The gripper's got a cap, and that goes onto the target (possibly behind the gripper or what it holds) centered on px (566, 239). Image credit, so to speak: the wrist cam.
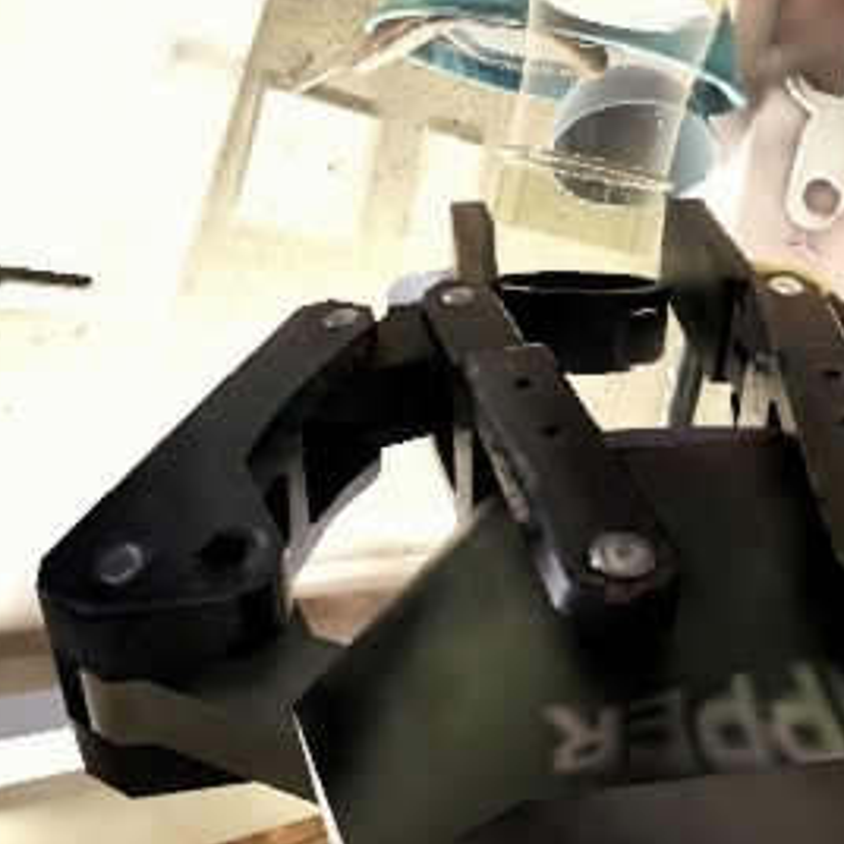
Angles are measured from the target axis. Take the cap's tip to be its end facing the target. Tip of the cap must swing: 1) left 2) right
2
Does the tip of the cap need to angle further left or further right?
Further right
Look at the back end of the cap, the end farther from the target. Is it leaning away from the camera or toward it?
Away
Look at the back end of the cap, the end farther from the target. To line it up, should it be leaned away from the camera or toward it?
Toward it
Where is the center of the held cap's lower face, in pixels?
(573, 280)
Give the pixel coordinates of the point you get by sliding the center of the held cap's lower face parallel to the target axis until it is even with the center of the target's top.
(582, 243)
